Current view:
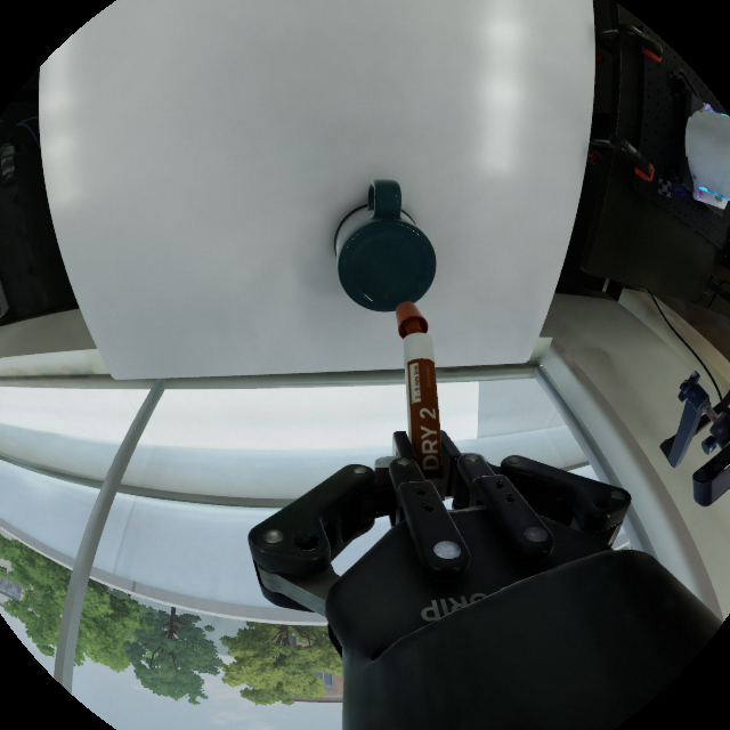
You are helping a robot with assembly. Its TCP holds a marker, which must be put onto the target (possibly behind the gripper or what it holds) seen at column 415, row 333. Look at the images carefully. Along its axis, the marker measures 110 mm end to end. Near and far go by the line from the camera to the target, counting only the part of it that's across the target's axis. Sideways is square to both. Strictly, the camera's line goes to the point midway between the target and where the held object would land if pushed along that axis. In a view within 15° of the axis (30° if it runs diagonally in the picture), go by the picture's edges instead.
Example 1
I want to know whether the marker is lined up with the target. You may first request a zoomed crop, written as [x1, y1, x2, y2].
[360, 300, 480, 420]
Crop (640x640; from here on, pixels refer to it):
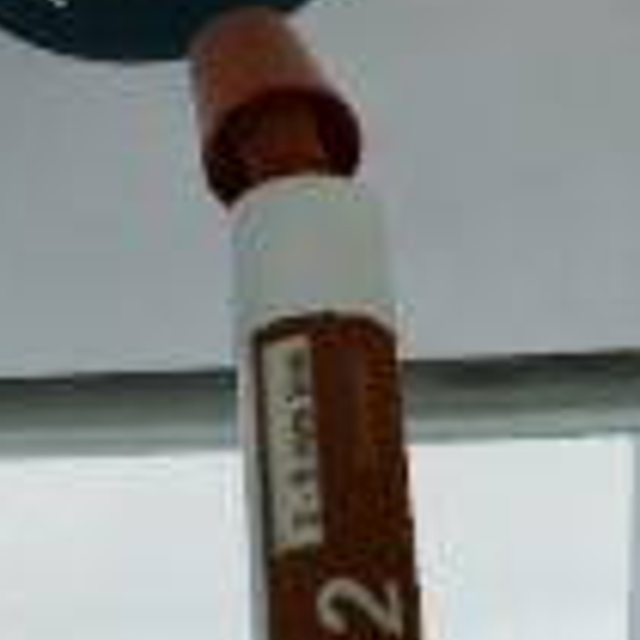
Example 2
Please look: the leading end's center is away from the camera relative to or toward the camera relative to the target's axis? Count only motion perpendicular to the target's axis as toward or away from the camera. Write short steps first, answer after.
Leading end at [304, 214], target at [293, 180]
Gap along the axis ≈ 4.6 mm
Pushed straight on, it lands at [295, 191]
Its miss has a component of 10.9 px away from the camera
Scale that way ≈ 7.3 px/mm
Offset = 10.9 / 7.3 = 1.5 mm
So: Away
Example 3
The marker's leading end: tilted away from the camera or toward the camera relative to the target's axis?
Toward
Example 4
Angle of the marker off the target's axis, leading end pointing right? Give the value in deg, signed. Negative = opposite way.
13
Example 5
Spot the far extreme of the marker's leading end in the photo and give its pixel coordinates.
[326, 252]
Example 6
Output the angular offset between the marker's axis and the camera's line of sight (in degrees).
59
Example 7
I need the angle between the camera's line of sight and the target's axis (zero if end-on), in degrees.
35
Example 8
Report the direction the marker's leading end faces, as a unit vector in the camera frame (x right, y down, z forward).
[0.00, -0.89, 0.46]
